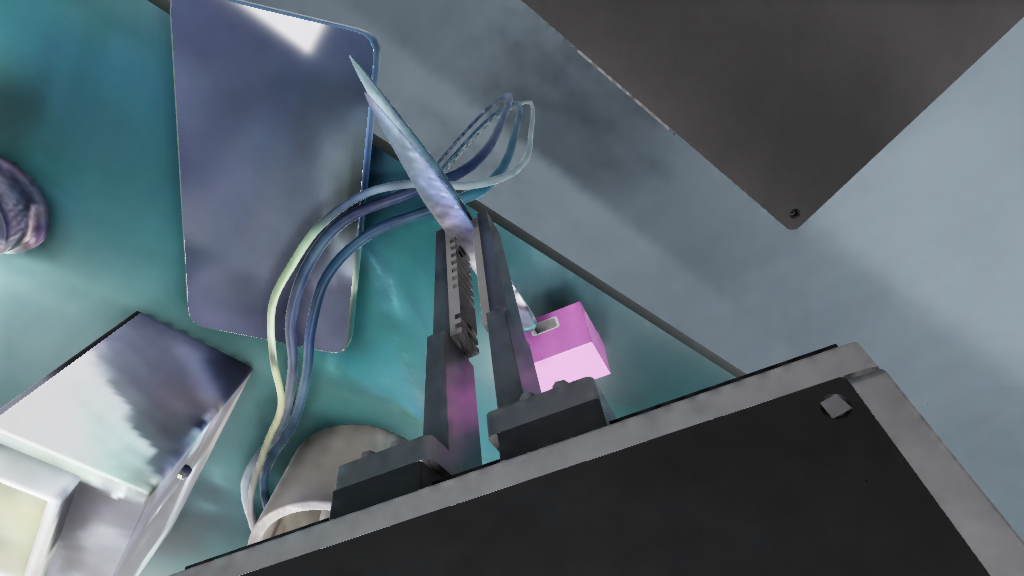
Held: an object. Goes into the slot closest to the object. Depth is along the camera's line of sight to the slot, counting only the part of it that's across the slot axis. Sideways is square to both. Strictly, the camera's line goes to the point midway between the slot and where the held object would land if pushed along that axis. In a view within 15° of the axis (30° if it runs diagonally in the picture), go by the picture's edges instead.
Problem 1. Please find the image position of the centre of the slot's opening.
(544, 326)

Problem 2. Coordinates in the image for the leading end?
(529, 329)

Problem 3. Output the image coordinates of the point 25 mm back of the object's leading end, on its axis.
(507, 296)

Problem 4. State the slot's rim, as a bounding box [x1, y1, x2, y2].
[532, 317, 557, 335]

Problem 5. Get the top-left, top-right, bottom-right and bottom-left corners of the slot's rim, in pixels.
(532, 325), (554, 317), (557, 326), (534, 335)

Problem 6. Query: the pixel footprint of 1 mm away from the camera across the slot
1.7

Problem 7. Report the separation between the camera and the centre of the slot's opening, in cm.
24.3 cm

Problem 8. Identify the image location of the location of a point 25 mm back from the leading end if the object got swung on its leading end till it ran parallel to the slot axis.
(507, 298)

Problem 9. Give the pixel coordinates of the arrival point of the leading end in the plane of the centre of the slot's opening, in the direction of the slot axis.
(531, 331)

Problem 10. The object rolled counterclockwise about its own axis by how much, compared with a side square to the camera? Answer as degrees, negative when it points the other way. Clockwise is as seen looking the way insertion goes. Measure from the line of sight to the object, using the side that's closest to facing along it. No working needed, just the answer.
-19

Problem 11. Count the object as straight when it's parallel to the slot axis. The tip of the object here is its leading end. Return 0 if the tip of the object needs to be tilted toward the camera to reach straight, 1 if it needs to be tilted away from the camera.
1

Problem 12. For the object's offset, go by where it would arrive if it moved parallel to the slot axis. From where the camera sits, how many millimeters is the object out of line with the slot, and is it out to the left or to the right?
6.2 mm, to the left

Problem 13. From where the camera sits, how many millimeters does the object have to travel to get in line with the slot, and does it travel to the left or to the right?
6.2 mm, to the right

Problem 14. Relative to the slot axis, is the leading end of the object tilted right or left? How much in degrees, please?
1 degree left
